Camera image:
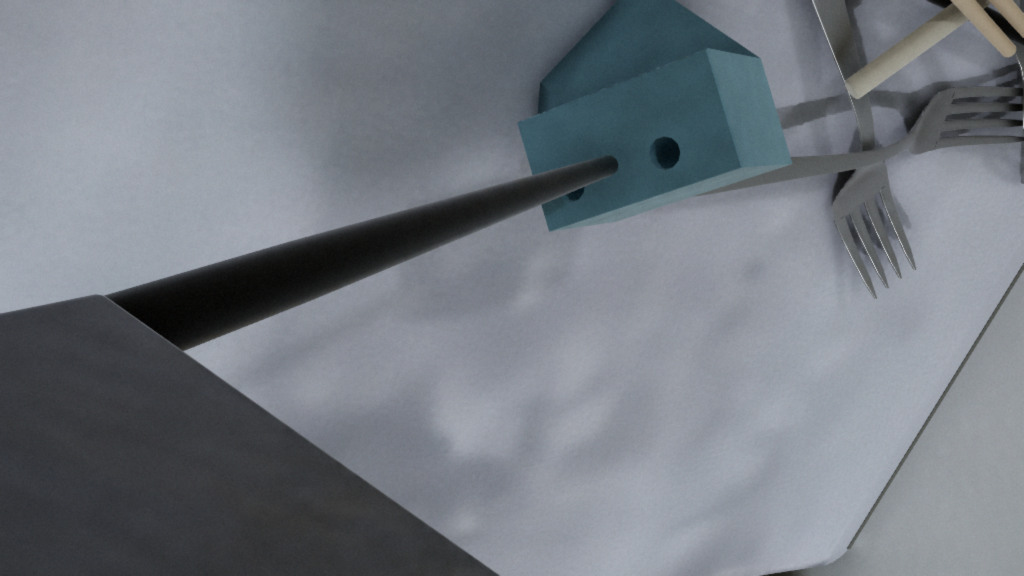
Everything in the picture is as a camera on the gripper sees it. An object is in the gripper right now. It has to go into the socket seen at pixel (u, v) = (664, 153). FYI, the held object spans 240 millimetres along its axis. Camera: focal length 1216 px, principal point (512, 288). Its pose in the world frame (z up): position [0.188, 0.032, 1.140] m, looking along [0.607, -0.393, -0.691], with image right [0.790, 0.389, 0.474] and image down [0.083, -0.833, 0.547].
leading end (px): (609, 165)
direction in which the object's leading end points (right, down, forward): [0.32, -0.18, 0.93]
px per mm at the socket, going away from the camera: 4.2
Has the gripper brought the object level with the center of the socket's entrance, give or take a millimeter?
no
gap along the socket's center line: 11 mm
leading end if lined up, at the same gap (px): (646, 153)
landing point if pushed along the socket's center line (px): (628, 164)
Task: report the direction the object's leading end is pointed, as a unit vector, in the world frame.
[0.81, -0.09, -0.59]
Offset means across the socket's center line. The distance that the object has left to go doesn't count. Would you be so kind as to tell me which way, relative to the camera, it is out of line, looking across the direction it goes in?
Away from the camera
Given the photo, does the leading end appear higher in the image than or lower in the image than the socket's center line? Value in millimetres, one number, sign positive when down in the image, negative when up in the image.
2
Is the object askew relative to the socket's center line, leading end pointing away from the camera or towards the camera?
away
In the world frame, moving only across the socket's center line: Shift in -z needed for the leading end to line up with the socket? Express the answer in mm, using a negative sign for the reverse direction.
-5
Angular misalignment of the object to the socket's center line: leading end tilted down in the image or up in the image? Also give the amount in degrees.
up, 4°
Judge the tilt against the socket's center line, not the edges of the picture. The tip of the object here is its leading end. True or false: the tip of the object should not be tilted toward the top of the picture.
True
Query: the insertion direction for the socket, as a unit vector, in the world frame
[0.90, -0.07, -0.44]
